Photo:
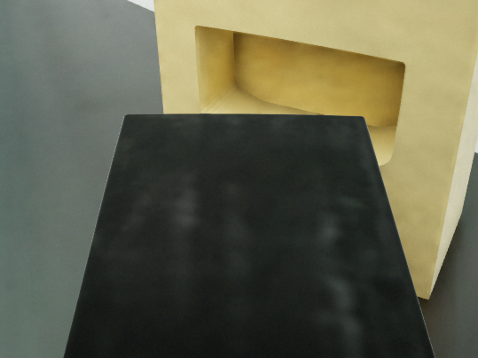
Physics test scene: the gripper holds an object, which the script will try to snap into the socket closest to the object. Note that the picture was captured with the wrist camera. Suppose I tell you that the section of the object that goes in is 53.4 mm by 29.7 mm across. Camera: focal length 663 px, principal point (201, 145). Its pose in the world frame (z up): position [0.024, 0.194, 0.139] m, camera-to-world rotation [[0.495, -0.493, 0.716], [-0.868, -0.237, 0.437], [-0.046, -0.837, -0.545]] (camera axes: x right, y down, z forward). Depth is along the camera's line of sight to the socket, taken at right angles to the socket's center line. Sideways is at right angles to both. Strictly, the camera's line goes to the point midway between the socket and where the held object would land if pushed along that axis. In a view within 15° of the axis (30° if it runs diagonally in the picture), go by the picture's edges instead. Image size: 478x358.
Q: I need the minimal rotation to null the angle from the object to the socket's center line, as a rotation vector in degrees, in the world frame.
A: [0, 1, -27]
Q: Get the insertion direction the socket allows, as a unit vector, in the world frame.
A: [1.00, 0.00, 0.00]
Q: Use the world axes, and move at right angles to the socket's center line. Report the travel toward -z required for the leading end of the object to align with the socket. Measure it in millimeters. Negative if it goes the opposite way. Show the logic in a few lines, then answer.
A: Move to the right ≈ -2.2 mm, along [0.00, -0.83, -0.56]
Move further from the camera ≈ -3.4 mm, along [0.00, 0.56, -0.83]
z: -2.2 × -0.56 + -3.4 × -0.83 = 4.1 mm
=> -4.1
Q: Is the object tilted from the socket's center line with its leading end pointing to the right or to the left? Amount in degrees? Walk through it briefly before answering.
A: Leading end at (242, 165)
50 mm back along its center line: (242, 337)
If it were straight, that would be at (117, 308)
The difference has a component of 110.8 px to the right
At about 5.72 px/mm, that's 110.8 / 5.72 = 19.4 mm
Its back end leans asin(19.4 / 50) = 23° that way, so its leading end points to the left
=> 23° left
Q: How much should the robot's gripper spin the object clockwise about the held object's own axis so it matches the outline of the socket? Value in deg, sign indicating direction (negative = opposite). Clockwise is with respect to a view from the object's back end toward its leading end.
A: -2
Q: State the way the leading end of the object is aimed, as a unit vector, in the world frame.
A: [0.89, 0.45, 0.02]
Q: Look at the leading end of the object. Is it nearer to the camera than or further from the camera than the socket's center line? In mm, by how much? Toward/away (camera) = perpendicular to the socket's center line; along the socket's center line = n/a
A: 3.4 mm further
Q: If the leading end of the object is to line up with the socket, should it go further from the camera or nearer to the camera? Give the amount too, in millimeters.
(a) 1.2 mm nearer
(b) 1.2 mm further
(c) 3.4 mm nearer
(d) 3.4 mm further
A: c
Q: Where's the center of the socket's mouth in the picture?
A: (290, 98)
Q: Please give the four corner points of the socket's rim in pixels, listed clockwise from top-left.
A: (194, 23), (406, 61), (390, 176), (200, 127)
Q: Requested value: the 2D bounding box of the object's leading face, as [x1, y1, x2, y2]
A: [123, 111, 364, 215]
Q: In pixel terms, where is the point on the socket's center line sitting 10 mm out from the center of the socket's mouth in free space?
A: (274, 116)
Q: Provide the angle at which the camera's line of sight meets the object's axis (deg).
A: 36
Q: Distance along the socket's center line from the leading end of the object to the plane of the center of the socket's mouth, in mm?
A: 27.7 mm
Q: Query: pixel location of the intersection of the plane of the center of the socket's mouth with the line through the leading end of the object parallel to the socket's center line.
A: (289, 111)
